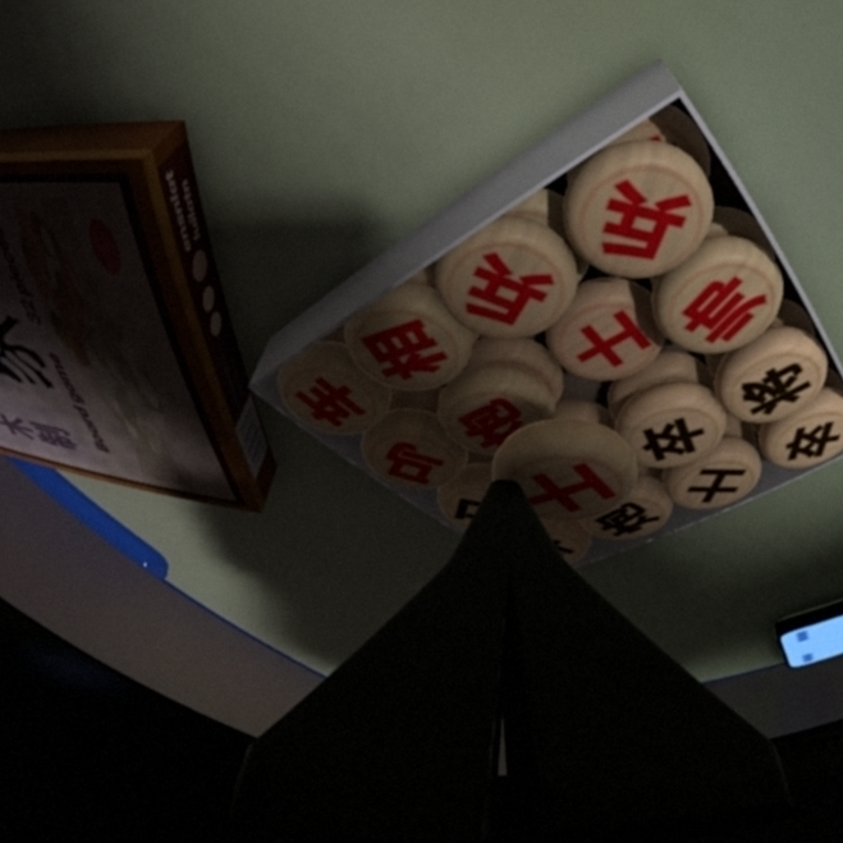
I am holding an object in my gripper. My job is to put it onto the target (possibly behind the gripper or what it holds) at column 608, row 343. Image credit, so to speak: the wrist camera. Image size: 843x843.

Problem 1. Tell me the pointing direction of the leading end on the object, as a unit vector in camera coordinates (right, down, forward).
[0.09, -0.61, 0.79]
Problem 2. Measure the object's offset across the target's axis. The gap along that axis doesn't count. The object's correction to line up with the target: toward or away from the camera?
Toward
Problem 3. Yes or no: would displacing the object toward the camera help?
Yes
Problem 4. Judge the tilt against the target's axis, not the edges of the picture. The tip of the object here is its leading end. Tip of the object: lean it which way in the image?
Left
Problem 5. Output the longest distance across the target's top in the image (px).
115 px
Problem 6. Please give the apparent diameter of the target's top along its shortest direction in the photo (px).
84 px
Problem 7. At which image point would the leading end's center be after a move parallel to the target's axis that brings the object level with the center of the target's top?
[561, 359]
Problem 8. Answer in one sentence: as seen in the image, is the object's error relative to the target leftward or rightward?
Its error is leftward.
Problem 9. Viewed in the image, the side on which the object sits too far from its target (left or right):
Left
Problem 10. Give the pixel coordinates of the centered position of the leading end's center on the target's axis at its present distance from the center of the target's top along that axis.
[619, 439]
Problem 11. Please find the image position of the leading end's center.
[564, 455]
